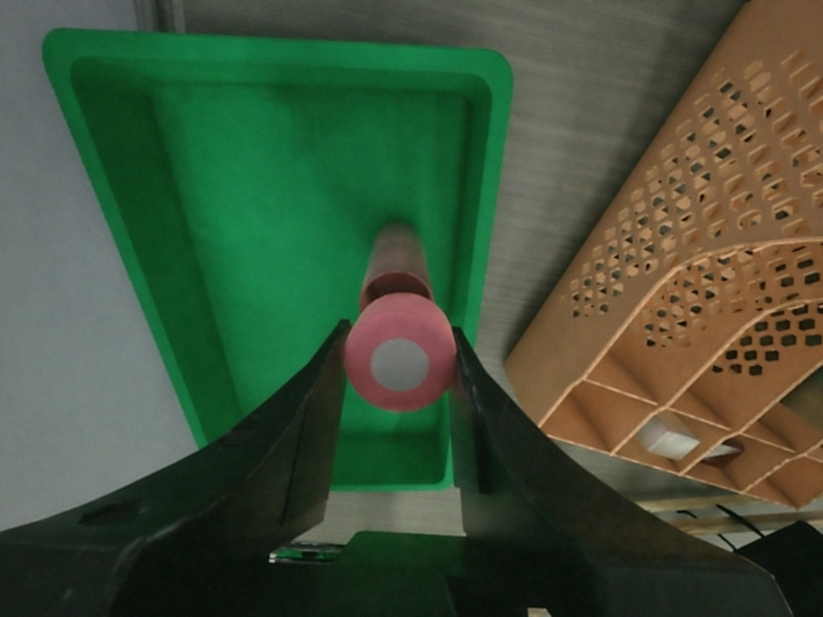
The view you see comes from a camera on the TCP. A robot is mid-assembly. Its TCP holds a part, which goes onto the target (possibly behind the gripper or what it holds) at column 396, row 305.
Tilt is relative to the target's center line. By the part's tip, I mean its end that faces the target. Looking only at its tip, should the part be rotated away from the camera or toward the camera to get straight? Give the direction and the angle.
Toward the camera, 11°
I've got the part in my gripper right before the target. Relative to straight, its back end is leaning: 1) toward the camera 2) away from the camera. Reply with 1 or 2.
1
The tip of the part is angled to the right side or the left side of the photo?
It is angled to the right side.
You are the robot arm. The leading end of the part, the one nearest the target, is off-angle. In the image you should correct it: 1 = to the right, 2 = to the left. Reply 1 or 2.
2
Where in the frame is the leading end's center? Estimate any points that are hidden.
[403, 340]
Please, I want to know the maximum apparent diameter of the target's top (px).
76 px
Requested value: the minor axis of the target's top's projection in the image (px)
68 px
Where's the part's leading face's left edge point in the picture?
[353, 339]
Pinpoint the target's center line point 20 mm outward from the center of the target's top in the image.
[396, 324]
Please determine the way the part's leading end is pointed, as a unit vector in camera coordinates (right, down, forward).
[0.02, -0.28, 0.96]
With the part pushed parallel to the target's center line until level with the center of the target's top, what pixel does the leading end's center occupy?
[402, 305]
